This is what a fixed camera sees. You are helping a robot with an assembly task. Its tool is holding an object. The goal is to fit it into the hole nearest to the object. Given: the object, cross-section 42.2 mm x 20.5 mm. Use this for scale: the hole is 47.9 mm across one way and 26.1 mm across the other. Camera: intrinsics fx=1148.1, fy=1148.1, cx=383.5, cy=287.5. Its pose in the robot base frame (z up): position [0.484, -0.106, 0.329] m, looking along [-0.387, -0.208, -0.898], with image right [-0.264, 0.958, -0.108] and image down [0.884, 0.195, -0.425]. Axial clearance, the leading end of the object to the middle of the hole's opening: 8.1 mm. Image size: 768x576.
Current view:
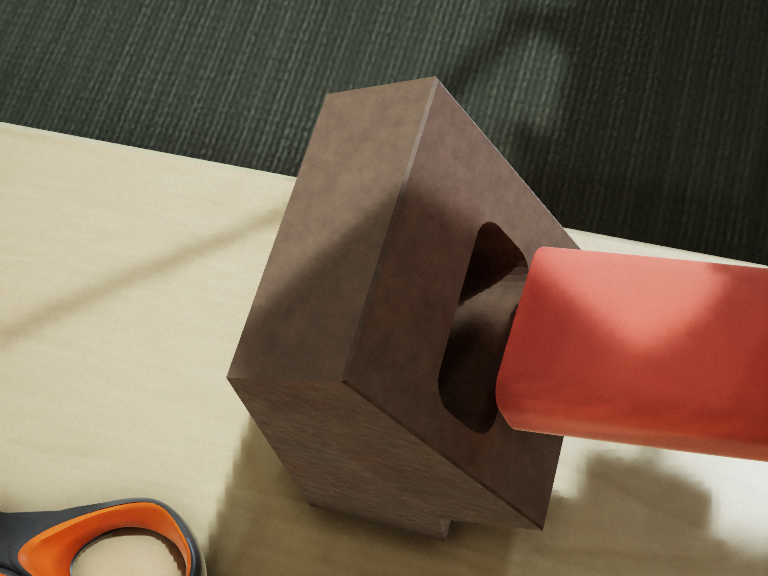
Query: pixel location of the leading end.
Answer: (526, 336)

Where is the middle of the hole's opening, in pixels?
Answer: (486, 326)

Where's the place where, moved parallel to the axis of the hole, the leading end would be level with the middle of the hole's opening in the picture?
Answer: (496, 336)

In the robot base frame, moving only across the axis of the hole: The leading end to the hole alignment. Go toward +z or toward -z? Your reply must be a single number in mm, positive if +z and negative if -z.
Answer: 4.4

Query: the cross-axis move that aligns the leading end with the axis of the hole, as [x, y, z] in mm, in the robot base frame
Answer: [-0.1, -2.3, 4.4]

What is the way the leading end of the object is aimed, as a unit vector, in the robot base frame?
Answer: [-0.02, -0.96, -0.27]

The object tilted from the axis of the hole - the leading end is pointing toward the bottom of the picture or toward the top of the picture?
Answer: Up

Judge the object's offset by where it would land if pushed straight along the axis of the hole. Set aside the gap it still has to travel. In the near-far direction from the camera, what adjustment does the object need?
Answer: Move it nearer the camera.

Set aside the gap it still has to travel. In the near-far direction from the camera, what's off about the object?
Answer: It's too far from the camera.

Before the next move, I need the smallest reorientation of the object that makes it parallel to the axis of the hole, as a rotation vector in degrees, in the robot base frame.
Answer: [12, 0, 1]

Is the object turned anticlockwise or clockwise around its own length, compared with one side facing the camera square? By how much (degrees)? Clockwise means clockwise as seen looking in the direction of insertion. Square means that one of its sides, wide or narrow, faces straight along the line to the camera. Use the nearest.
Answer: Clockwise, 28°

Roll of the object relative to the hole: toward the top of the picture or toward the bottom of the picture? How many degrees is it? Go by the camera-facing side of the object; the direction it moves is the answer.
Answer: Up, 4°

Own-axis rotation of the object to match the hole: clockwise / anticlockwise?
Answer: Anticlockwise

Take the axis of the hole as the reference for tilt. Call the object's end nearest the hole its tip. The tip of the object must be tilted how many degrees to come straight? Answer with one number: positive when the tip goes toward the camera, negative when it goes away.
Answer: -10°

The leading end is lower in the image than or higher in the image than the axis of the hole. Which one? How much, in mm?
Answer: Lower, 2.3 mm

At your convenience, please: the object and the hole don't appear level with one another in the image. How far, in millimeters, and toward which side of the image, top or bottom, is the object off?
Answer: Toward the bottom, 2.3 mm
